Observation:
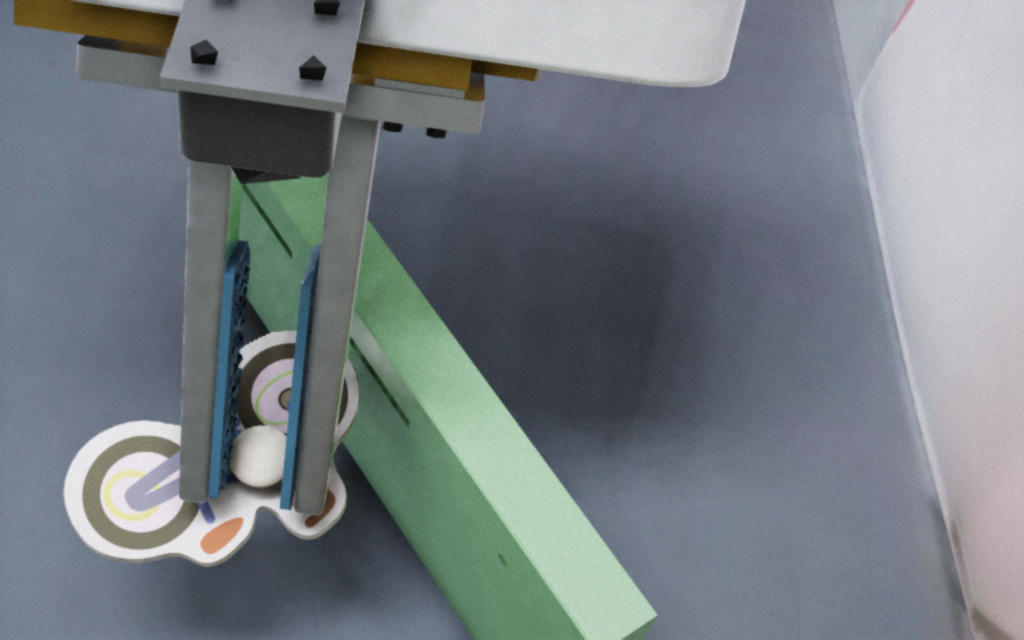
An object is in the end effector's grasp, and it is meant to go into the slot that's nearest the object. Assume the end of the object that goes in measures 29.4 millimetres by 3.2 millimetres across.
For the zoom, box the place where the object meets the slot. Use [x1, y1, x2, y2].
[80, 120, 600, 640]
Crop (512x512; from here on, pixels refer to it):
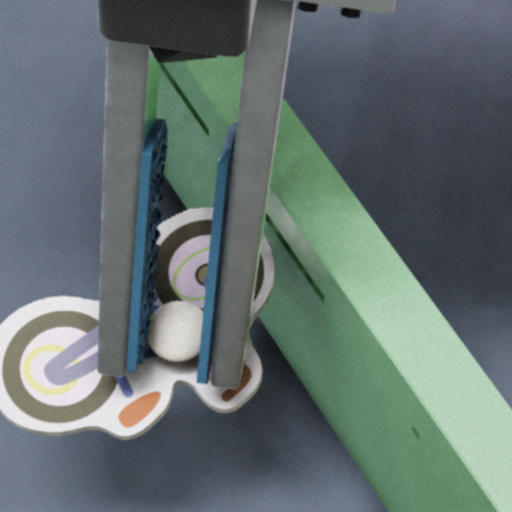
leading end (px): (265, 237)
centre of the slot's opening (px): (289, 250)
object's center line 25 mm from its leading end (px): (172, 290)
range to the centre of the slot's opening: 31.2 cm
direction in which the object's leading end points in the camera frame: [0.82, -0.47, 0.31]
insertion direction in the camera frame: [0.82, -0.44, 0.36]
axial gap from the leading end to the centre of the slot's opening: 2.5 mm
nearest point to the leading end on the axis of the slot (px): (280, 255)
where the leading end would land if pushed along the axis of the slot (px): (274, 232)
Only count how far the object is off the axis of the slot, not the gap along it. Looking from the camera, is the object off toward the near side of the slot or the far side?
Far side
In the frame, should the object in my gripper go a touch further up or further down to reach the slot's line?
down
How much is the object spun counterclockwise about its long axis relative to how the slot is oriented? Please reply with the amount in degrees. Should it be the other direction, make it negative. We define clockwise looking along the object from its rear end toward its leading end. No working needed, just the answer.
-8
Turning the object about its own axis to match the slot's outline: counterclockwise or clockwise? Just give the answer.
counterclockwise
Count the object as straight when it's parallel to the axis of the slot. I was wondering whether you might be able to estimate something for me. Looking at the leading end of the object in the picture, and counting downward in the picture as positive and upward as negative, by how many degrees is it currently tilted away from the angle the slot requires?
-2°
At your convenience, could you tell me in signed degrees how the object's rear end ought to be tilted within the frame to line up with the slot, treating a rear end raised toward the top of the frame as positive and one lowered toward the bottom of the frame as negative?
+2°
